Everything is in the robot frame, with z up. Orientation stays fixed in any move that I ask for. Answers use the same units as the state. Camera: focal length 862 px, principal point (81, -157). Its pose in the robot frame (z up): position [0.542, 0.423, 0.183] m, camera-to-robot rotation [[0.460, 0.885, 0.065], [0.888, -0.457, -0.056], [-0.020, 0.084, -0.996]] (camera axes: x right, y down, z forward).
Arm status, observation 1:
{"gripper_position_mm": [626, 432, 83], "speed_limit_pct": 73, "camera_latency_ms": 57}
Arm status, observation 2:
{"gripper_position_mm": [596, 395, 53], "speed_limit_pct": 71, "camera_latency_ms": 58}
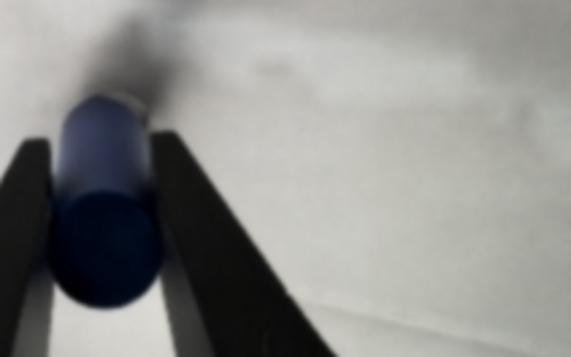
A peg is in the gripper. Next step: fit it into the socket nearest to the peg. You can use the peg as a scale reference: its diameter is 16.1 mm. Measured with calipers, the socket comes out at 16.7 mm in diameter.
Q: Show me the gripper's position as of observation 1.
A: [626, 432, 83]

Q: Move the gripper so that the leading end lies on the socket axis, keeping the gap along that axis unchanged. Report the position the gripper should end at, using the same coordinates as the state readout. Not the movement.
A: [597, 397, 53]
